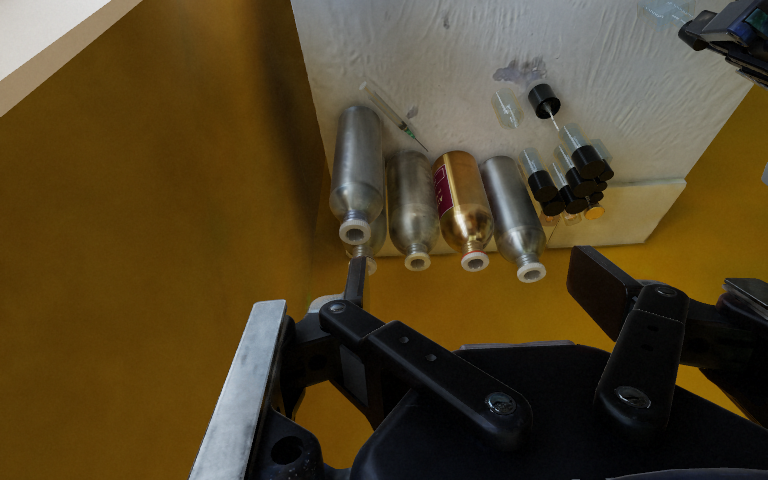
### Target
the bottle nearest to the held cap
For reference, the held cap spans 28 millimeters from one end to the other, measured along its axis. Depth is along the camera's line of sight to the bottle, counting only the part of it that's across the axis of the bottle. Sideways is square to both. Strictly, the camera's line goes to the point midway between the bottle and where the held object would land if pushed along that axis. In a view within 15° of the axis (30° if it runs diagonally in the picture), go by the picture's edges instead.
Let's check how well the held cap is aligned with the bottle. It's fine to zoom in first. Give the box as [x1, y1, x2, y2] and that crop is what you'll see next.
[640, 0, 740, 100]
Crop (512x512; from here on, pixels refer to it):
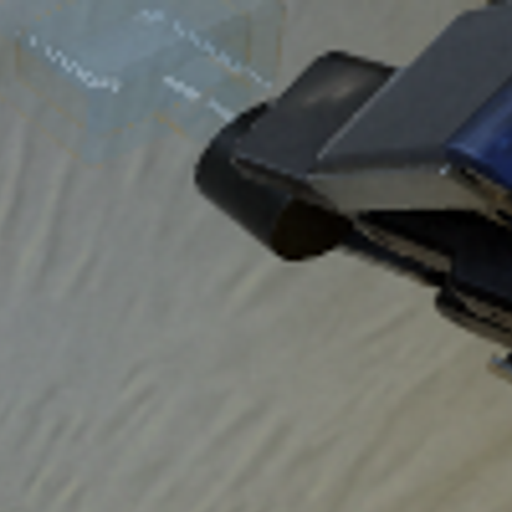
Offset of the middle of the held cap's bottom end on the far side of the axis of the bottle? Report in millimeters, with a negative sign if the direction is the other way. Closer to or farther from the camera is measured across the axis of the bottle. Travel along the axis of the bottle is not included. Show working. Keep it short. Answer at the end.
Leading end at [250, 151], bottle at [217, 110]
Gap along the axis ≈ 19.5 mm
Pushed straight on, it lands at [197, 114]
Its miss has a component of 11.5 px to the near side
Scale that way ≈ 3.81 px/mm
Offset = 11.5 / 3.81 = 3.0 mm
Answer: -3.0
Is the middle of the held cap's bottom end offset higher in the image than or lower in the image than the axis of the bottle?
Lower
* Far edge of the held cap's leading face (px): [280, 171]
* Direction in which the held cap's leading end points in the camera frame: [-0.04, -0.78, 0.63]
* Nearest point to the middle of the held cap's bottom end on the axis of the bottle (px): [271, 146]
